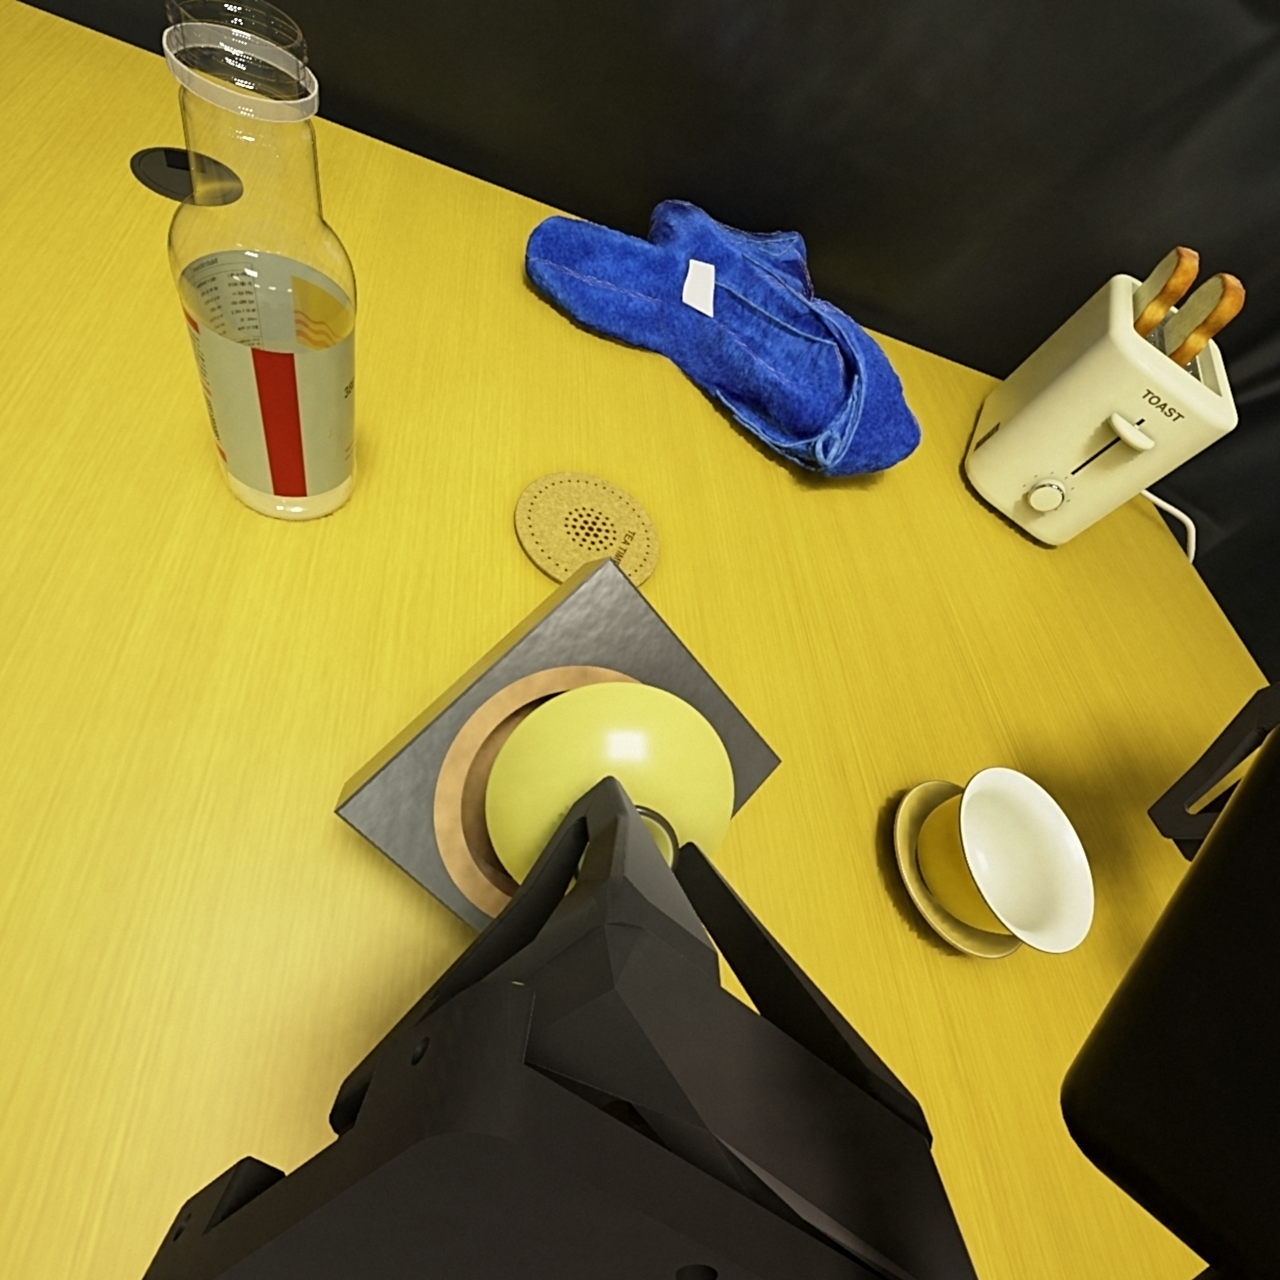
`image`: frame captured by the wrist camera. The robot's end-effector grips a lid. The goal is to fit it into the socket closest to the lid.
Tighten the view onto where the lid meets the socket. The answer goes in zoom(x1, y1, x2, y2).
zoom(310, 500, 840, 1030)
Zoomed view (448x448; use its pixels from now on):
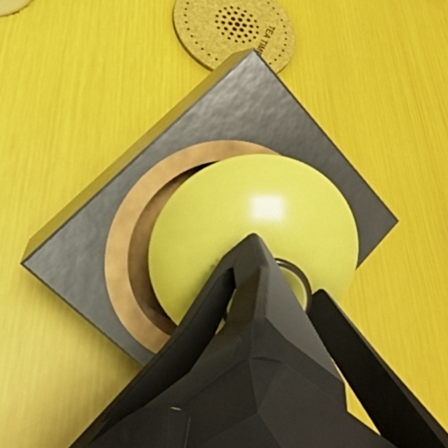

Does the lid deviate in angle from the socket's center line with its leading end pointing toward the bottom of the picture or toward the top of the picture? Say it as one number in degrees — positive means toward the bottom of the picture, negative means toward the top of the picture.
-7.9

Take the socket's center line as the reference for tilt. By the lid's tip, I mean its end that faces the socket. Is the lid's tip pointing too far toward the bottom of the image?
No

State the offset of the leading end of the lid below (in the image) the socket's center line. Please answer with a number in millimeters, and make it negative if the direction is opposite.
-7.9

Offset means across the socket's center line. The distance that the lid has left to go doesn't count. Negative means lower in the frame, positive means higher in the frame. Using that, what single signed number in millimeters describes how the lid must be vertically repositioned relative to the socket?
-7.9 mm

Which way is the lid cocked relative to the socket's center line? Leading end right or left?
right

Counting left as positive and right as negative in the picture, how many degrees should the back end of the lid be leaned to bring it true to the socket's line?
-11.8°
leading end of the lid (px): [255, 254]
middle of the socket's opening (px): [224, 253]
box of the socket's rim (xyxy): [127, 160, 309, 345]
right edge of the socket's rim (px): [309, 243]
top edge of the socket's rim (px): [223, 160]
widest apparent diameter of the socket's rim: 193 px
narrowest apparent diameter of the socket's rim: 173 px
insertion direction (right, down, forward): [-0.35, -0.05, 0.94]
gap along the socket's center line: 29.7 mm
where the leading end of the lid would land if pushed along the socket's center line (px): [234, 233]
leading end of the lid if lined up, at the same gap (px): [244, 277]
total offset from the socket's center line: 9.0 mm
